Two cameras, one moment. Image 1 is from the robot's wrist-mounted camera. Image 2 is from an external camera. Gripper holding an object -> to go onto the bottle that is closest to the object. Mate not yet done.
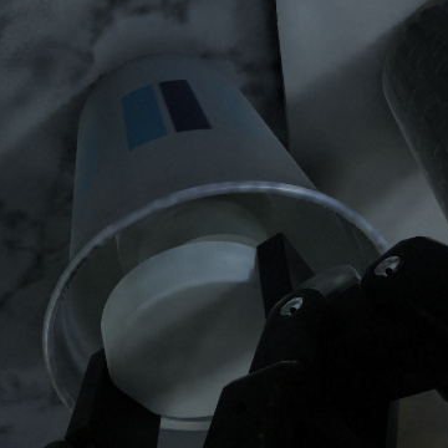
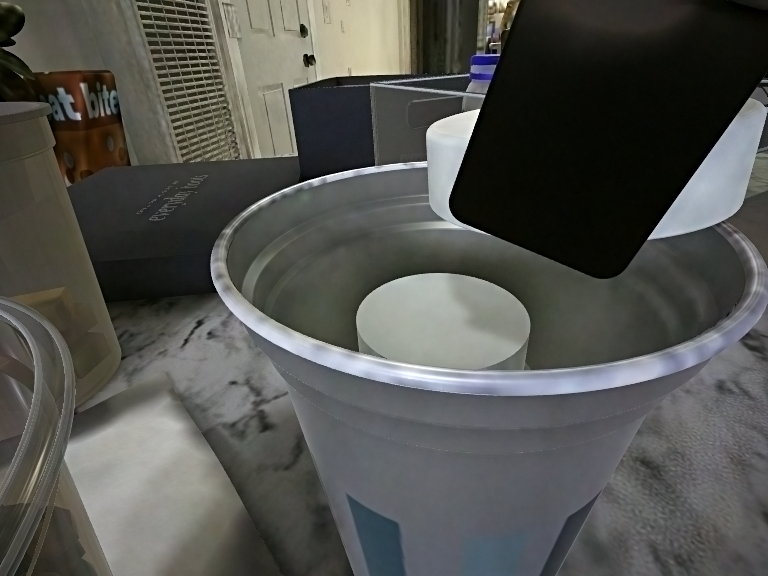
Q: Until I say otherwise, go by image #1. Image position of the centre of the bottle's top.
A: x=213, y=291
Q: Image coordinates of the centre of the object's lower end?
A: x=197, y=315
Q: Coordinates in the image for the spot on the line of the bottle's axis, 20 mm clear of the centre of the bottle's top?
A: x=227, y=338
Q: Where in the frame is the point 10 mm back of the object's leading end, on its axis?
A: x=205, y=345
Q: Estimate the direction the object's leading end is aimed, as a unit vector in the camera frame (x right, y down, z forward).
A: [-0.15, -0.63, 0.76]
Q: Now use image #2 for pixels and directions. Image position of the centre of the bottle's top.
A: x=441, y=313
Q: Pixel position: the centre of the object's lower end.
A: x=565, y=192
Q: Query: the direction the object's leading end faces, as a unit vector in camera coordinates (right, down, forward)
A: [0.12, 0.87, 0.47]
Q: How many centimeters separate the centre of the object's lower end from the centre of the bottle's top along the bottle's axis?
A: 3.22 cm
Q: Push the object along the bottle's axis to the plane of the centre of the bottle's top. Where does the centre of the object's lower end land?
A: x=539, y=341
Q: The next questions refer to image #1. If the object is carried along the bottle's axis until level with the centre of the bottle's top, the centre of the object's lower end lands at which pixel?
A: x=177, y=238
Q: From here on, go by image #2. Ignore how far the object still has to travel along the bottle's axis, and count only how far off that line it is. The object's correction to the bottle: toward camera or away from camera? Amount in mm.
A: Away from camera, 6.4 mm.
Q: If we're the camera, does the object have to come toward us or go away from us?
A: away from us
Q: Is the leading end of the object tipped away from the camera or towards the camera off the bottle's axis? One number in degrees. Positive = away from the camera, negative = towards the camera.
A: -1
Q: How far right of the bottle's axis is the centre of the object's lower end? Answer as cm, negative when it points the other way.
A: 2.18
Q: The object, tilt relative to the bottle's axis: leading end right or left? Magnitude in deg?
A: Right, 4°
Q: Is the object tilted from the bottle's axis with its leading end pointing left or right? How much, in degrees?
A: Right, 4°
